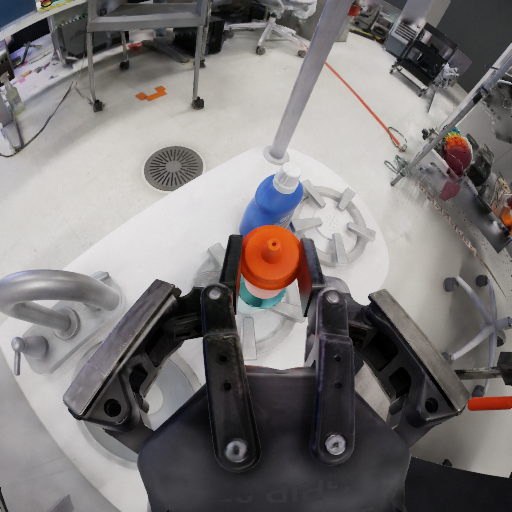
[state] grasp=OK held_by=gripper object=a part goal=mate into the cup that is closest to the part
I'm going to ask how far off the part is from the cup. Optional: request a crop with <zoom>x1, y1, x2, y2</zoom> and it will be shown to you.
<zoom>230, 170, 420, 360</zoom>
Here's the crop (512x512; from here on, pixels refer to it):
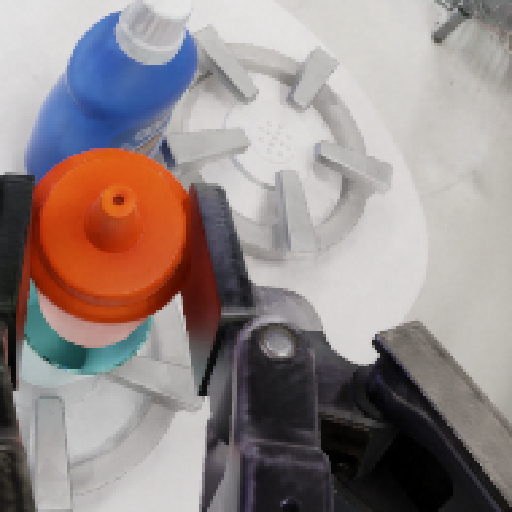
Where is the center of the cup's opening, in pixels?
(84, 302)
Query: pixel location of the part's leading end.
(93, 292)
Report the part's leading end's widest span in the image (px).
110 px
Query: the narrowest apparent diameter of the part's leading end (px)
108 px
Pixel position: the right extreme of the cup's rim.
(150, 306)
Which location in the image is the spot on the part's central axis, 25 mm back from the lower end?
(97, 280)
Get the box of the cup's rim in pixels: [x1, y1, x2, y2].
[16, 238, 150, 370]
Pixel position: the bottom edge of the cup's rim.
(85, 371)
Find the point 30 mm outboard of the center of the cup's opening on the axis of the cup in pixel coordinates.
(108, 275)
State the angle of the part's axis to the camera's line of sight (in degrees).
8°
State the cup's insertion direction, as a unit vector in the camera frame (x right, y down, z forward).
[-0.21, 0.36, 0.91]
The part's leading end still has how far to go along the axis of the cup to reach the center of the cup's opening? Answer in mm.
Hard to tell at this size: about 0 to 18 mm. A closer look would settle it.
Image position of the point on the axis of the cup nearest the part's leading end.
(94, 291)
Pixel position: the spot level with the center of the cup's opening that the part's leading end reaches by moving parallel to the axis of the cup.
(84, 303)
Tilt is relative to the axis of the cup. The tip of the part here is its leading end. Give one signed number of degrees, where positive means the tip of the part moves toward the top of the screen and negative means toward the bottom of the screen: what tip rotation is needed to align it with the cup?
-9
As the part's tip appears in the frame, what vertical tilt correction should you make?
Tip tilted down
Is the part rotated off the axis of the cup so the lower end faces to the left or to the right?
right
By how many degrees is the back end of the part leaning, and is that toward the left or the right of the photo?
12°, toward the left.
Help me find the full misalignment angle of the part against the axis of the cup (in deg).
15°
